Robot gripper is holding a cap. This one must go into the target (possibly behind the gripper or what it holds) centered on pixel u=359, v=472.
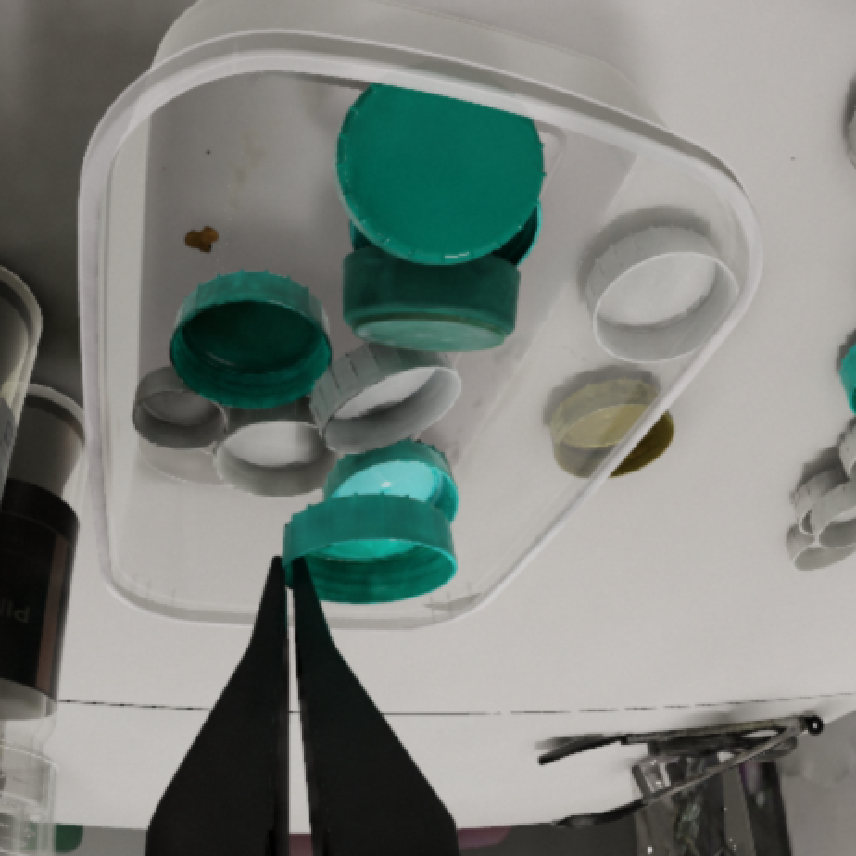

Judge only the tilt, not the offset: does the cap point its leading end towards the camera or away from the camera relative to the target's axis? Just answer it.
towards
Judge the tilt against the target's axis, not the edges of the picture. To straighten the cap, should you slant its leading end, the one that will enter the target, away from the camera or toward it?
away
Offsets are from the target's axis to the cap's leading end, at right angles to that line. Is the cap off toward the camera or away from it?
away
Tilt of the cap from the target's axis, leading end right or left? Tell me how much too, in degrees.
1° right
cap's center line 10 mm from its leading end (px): (368, 567)
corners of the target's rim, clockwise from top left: (95, 45), (808, 220), (453, 634), (115, 615)
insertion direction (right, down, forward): [-0.03, -0.87, 0.49]
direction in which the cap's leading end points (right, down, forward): [-0.02, -0.91, 0.41]
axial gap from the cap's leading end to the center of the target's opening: 5.2 mm
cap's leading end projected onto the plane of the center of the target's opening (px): (365, 509)
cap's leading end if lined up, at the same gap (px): (360, 492)
